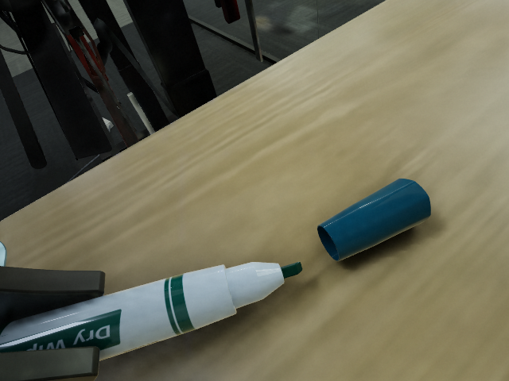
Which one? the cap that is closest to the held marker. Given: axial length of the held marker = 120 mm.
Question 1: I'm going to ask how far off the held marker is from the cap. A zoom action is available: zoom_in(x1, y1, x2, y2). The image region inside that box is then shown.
zoom_in(210, 180, 360, 330)
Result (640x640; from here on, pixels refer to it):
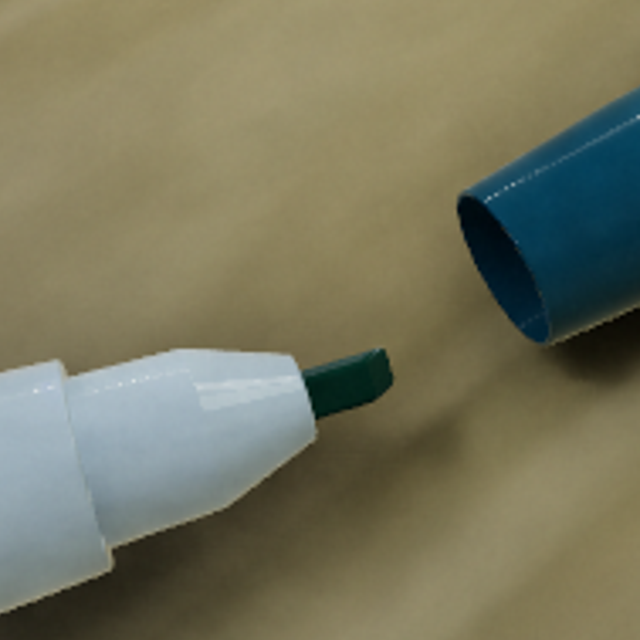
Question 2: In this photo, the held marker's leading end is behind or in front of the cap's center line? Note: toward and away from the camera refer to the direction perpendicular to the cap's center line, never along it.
in front
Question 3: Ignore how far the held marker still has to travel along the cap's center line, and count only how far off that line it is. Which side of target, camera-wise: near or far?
Near.
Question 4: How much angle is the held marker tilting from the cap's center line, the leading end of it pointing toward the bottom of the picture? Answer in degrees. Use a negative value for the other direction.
+10
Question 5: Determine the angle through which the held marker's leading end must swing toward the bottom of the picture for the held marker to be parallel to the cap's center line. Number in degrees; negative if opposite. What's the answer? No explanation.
-10
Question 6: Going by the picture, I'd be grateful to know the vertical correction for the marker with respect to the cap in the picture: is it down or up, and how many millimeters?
Up, 2.8 mm
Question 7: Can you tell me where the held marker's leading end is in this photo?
[394, 366]
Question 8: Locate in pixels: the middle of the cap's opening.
[501, 268]
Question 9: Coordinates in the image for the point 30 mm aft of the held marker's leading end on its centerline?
[15, 481]
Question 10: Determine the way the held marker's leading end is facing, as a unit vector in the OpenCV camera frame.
[0.96, -0.26, 0.10]
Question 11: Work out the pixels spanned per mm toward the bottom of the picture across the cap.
12.8
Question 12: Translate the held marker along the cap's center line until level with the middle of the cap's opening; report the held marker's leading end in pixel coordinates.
[526, 297]
